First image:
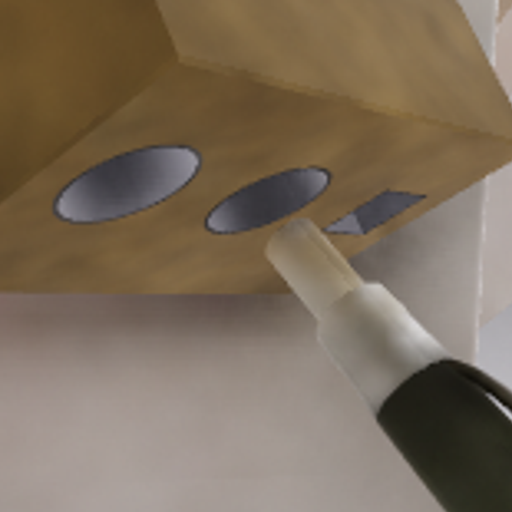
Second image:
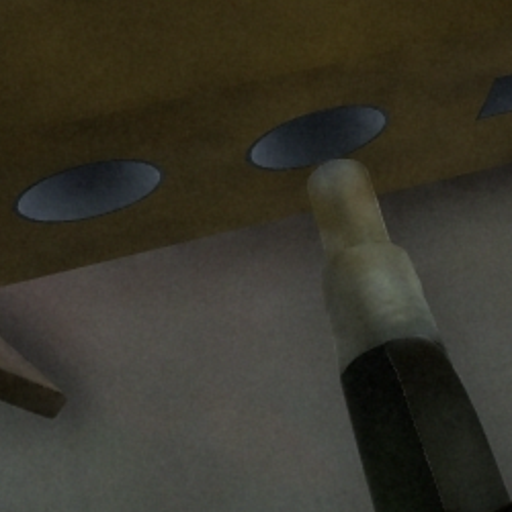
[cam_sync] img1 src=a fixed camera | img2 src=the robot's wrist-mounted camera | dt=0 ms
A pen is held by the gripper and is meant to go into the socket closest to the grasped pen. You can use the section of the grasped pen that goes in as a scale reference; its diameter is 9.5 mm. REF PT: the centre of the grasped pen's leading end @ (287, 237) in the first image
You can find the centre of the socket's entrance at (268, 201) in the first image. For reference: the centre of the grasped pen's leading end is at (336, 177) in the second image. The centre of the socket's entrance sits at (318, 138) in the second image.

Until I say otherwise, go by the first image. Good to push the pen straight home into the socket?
No. Tilt the pen's back end 15 degrees to the left and 13 degrees further from the camera, pivoting on its leading end. Then push it straight in.
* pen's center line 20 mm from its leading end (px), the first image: (403, 375)
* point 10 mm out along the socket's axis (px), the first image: (303, 284)
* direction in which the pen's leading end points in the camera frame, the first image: [-0.51, -0.67, 0.54]
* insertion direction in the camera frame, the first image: [-0.34, -0.88, 0.34]
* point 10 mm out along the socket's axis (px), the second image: (347, 231)
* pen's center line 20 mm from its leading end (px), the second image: (391, 346)
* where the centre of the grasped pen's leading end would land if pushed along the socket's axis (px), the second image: (324, 136)
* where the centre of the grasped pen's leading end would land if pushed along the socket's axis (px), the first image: (272, 201)
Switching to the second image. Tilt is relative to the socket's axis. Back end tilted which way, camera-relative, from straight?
Toward the camera.
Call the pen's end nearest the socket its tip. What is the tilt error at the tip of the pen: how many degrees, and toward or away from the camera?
20° away from the camera
